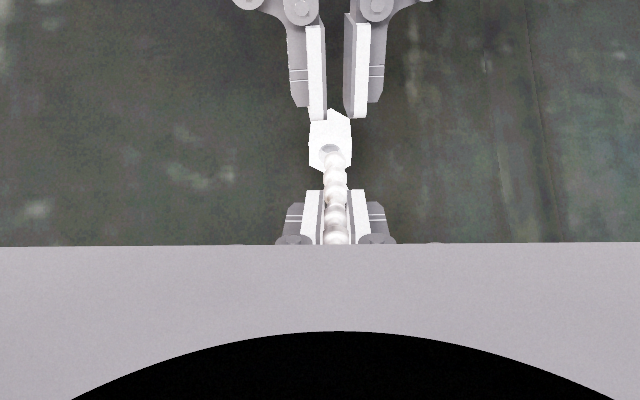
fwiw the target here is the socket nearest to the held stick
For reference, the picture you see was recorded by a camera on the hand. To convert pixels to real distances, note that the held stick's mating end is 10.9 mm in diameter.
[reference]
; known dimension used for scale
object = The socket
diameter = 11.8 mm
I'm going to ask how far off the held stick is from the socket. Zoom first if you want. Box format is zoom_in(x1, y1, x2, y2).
zoom_in(280, 120, 380, 220)
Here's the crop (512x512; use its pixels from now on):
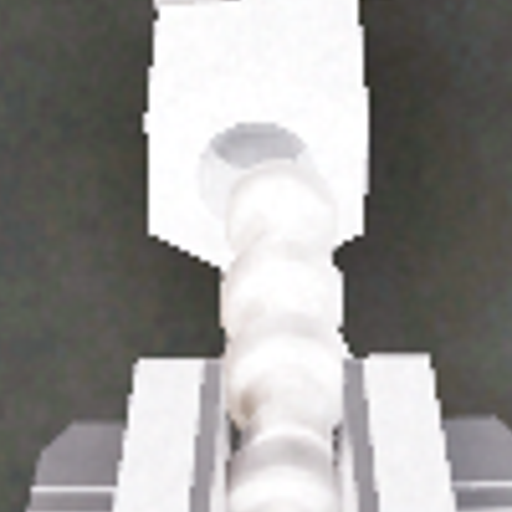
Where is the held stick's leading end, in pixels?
(281, 209)
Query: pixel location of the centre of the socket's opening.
(256, 177)
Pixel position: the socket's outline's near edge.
(256, 120)
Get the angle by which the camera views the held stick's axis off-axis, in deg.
27°
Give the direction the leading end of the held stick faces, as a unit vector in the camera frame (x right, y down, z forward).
[0.02, -0.52, 0.85]
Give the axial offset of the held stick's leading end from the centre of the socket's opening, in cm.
0.22 cm
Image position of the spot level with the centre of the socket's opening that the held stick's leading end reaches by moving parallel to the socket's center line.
(280, 199)
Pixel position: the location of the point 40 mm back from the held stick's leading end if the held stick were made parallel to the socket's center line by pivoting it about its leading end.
(282, 426)
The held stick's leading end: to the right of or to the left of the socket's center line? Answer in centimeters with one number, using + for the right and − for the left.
+0.24
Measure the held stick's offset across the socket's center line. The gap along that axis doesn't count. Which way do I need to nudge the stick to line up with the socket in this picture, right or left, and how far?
Left, 2.4 mm
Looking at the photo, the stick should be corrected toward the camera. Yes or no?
Yes
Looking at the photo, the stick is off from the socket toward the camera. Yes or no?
No
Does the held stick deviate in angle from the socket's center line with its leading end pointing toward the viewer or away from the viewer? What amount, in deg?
0°
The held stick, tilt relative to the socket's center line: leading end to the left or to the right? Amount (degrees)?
0°
